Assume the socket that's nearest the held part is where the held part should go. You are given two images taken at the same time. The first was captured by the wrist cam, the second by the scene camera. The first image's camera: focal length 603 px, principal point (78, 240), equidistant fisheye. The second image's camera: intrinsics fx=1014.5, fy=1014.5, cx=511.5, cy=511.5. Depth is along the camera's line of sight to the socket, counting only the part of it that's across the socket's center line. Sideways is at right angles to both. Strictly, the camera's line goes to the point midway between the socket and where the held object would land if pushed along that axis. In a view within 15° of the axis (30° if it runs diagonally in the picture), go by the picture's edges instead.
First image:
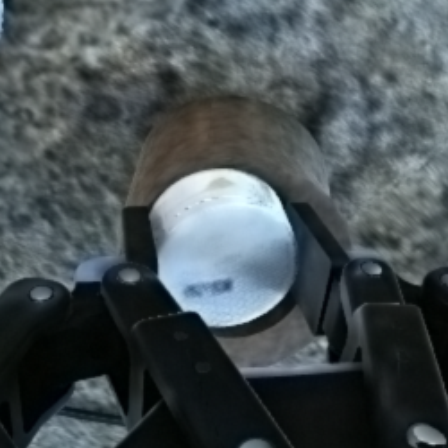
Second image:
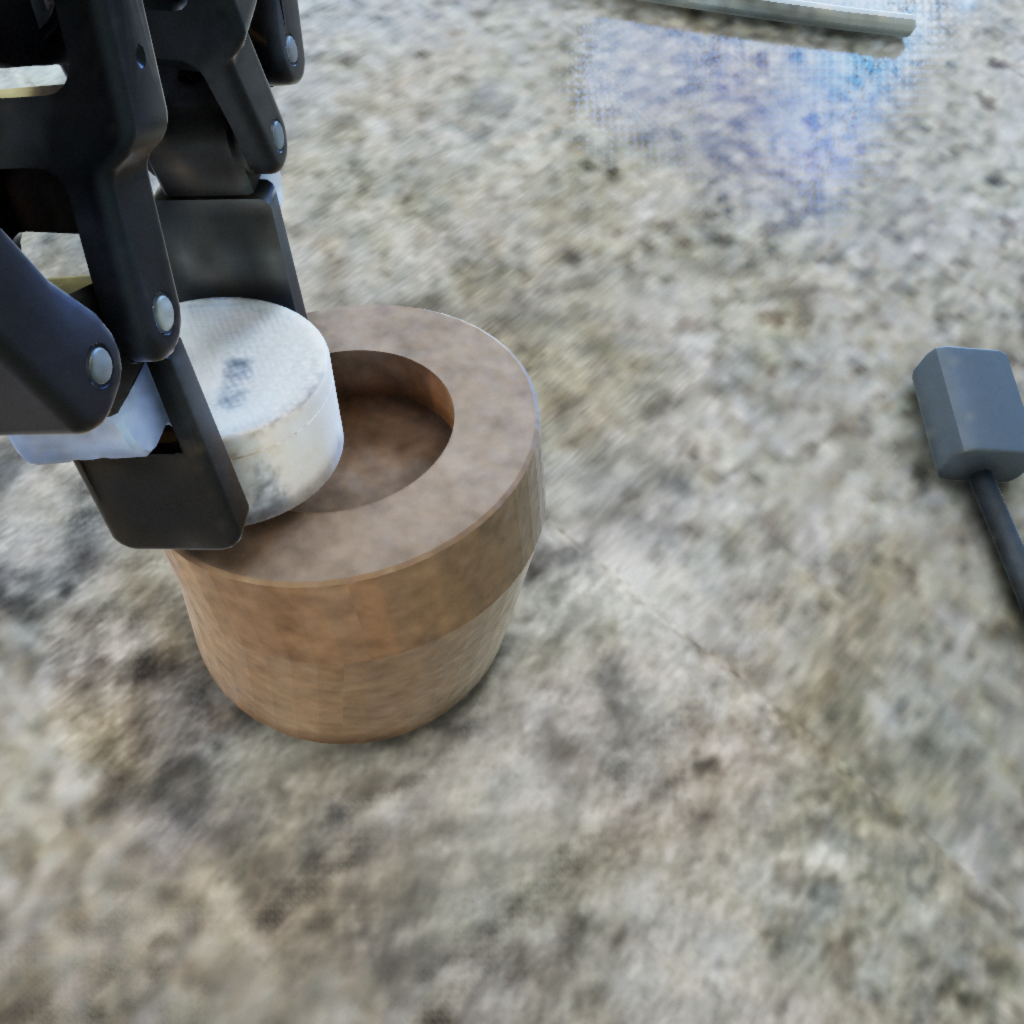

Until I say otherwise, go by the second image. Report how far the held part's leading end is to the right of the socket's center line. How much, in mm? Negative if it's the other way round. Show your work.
Leading end at (228, 447), socket at (337, 425)
Gap along the axis ≈ 2.6 mm
Pushed straight in, it lands at (232, 457)
Its miss has a component of 109.4 px to the left
Scale that way ≈ 5.56 px/mm
Offset = 109.4 / 5.56 = 19.7 mm
Answer: -19.7
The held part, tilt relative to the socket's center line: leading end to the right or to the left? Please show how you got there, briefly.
Leading end at (228, 447)
10 mm back along its center line: (218, 404)
If it were straight, that would be at (212, 405)
The difference has a component of 6.4 px to the right
At about 5.97 px/mm, that's 6.4 / 5.97 = 1.1 mm
Its back end leans asin(1.1 / 10) = 6° that way, so its leading end points to the left
Answer: left
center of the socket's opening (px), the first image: (238, 280)
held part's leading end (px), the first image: (215, 232)
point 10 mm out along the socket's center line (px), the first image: (243, 298)
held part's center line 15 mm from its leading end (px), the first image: (224, 262)
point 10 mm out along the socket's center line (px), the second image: (326, 384)
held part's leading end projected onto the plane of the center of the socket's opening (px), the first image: (214, 228)
